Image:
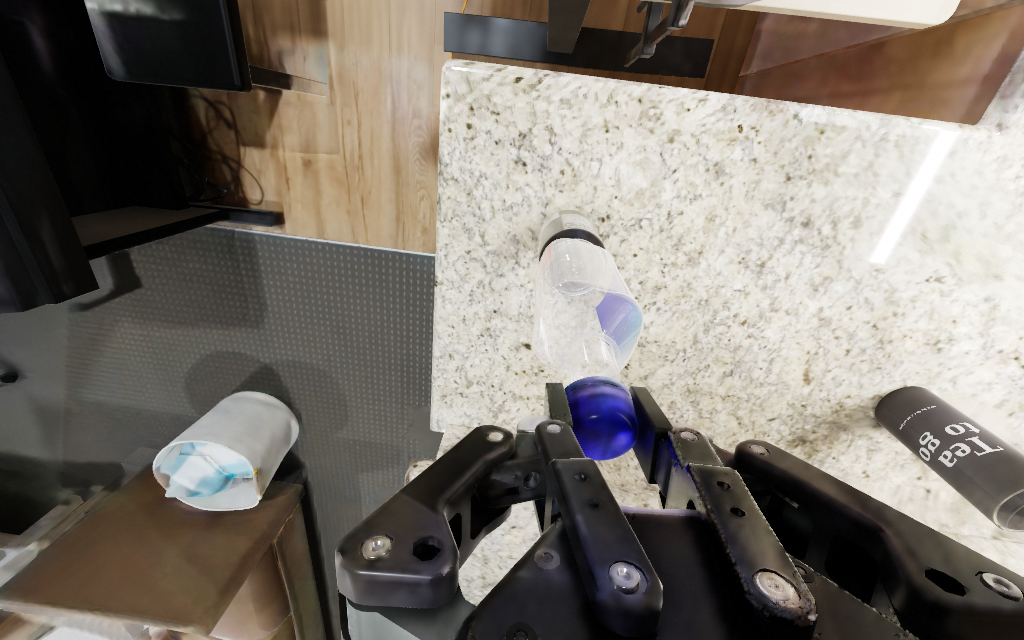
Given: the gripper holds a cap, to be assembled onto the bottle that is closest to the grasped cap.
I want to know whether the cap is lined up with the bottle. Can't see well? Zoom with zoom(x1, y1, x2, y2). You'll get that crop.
zoom(510, 270, 700, 460)
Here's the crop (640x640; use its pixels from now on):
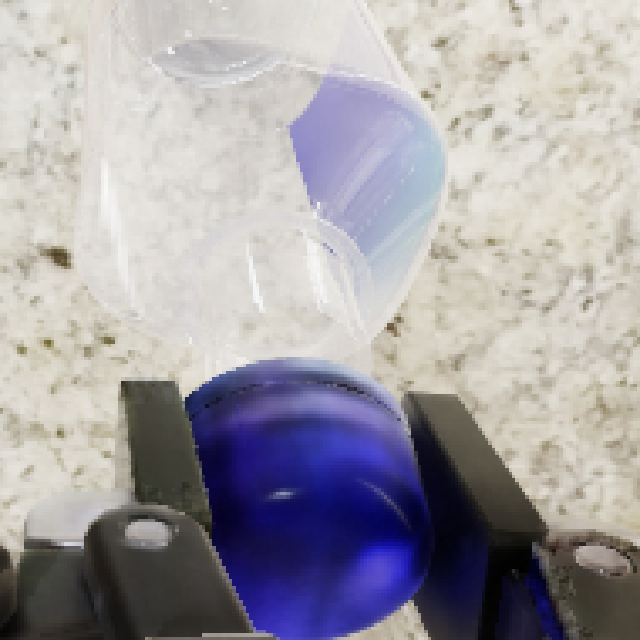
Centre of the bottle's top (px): (288, 367)
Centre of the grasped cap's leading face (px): (284, 445)
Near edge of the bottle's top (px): (274, 297)
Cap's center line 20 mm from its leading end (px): (307, 576)
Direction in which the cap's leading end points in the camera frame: [0.04, -0.57, 0.82]
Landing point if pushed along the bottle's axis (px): (257, 302)
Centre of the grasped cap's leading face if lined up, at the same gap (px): (319, 518)
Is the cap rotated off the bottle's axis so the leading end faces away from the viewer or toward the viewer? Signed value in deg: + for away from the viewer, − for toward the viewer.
-9
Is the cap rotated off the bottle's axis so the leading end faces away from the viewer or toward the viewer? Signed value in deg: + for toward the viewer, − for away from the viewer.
9
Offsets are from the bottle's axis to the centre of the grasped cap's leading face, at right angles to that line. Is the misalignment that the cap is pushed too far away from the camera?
No
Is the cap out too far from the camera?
No
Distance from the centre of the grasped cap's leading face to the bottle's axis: 12.7 mm
